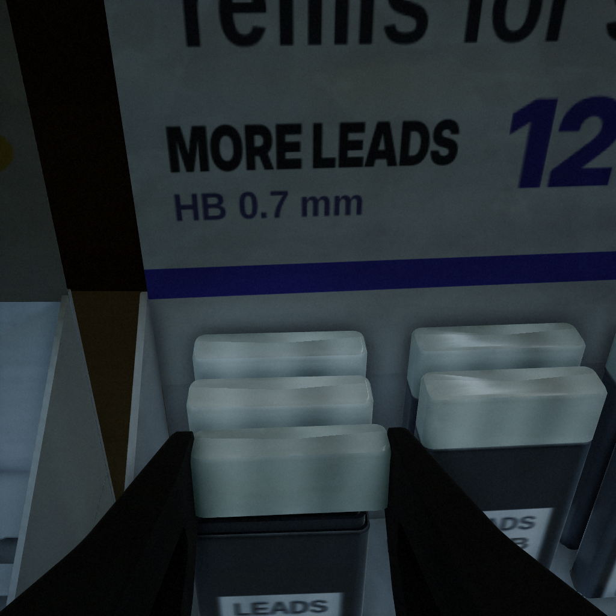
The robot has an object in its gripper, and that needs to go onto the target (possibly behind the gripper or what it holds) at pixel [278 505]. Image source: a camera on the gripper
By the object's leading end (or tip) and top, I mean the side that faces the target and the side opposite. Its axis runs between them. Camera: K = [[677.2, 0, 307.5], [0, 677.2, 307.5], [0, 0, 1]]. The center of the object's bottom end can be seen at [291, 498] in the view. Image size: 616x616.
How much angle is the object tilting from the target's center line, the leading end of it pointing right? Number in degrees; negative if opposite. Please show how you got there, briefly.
Leading end at [291, 498]
10 mm back along its center line: [290, 449]
If it were straight, that would be at [291, 455]
The difference has a component of 0.9 px left
At about 6.26 px/mm, that's 0.9 / 6.26 = 0.1 mm
Its top leans asin(0.1 / 10) = 1° that way, so its leading end points right
Final answer: +1
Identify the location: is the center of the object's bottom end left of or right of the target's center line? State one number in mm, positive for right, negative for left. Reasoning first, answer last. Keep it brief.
Leading end at [291, 498], target at [278, 505]
Gap along the axis ≈ 5.6 mm
Pushed straight on, it lands at [291, 520]
Its miss has a component of 12.8 px right
Scale that way ≈ 5.77 px/mm
Offset = 12.8 / 5.77 = 2.2 mm
Final answer: +2.2
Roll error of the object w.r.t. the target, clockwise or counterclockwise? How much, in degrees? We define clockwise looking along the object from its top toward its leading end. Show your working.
Across its leading end, its midline runs from [195, 502] to [386, 494]
Matched to the target, that would run from [195, 502] to [386, 495]
So it's rolled about 0°
Final answer: 0°
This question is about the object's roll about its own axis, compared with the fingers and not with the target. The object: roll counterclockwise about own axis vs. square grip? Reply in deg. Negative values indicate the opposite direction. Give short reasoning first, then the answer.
Across its leading end, its midline runs from [195, 502] to [386, 494]
Square in the fingers, that would run from [195, 501] to [386, 495]
So it's rolled about 1° counterclockwise
Final answer: +1
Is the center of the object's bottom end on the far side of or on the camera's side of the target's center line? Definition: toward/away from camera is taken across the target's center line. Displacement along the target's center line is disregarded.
camera's side
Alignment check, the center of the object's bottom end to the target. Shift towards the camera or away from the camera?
away
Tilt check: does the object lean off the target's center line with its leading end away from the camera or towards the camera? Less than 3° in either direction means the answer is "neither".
towards
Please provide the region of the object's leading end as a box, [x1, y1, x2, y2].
[192, 478, 390, 520]
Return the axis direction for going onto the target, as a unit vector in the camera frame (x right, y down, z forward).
[-0.01, 0.84, 0.55]
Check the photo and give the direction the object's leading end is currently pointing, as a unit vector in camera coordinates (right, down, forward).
[0.01, 0.91, 0.42]
